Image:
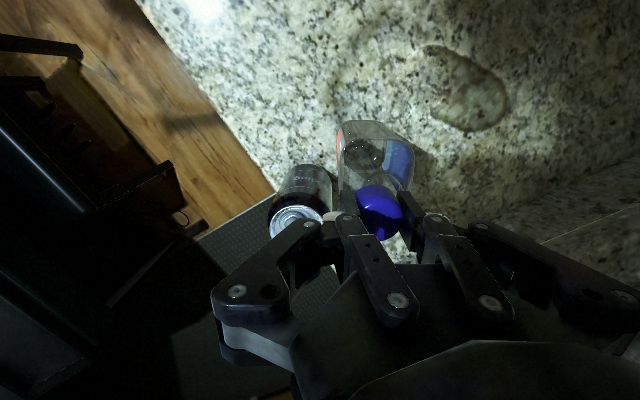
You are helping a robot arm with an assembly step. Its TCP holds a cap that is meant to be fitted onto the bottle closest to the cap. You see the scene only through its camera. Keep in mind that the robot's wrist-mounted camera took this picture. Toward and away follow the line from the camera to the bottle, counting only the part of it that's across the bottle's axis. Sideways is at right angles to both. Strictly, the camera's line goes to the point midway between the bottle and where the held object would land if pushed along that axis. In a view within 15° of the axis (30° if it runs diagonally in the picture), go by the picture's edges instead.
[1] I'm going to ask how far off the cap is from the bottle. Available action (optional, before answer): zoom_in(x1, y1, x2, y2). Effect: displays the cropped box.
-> zoom_in(300, 150, 420, 270)
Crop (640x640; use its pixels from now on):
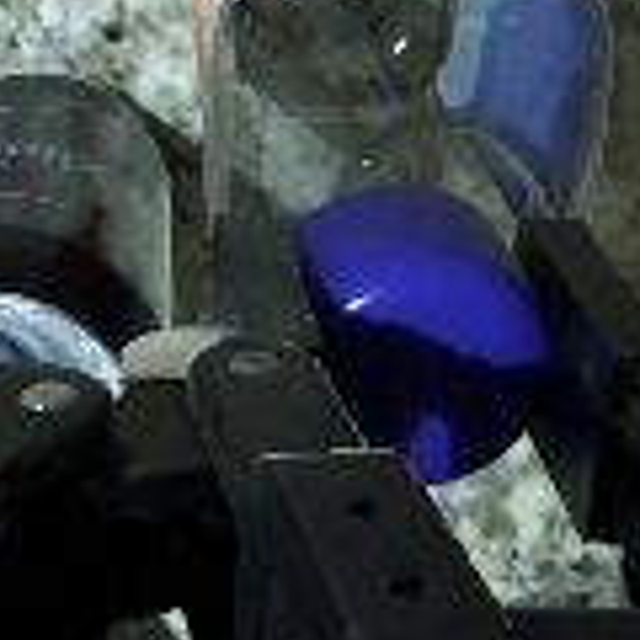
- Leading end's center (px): (385, 300)
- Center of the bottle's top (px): (463, 258)
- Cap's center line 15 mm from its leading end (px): (411, 367)
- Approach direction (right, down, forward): [0.03, -0.41, 0.91]
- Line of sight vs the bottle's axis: 26.3 degrees
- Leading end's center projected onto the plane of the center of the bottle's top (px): (370, 255)
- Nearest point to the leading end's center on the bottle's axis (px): (484, 302)
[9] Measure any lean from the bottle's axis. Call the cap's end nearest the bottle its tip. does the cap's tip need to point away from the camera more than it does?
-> yes
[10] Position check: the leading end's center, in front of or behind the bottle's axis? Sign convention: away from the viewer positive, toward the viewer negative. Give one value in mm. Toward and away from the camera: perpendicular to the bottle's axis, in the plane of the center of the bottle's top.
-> -5
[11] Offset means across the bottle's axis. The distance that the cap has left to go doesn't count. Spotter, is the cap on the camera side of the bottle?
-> Yes
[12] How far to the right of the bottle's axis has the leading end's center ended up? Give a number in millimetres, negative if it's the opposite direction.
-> -11
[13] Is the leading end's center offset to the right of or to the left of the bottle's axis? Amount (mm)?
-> 11 mm left
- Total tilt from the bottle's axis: 5.5 degrees
